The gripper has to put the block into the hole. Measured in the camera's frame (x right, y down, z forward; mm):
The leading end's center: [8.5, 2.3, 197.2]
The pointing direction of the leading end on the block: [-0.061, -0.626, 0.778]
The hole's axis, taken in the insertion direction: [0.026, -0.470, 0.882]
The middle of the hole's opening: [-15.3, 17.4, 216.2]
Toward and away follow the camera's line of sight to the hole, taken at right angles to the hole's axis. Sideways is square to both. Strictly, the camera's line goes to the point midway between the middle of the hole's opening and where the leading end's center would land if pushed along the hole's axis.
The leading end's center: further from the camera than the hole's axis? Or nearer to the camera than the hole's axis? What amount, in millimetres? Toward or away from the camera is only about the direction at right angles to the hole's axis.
24.0 mm nearer
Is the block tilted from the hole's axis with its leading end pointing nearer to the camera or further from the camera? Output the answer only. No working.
nearer
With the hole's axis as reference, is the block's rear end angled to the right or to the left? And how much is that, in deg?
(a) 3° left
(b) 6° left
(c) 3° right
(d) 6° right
d
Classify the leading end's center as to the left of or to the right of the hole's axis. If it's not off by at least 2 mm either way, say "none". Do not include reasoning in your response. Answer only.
right
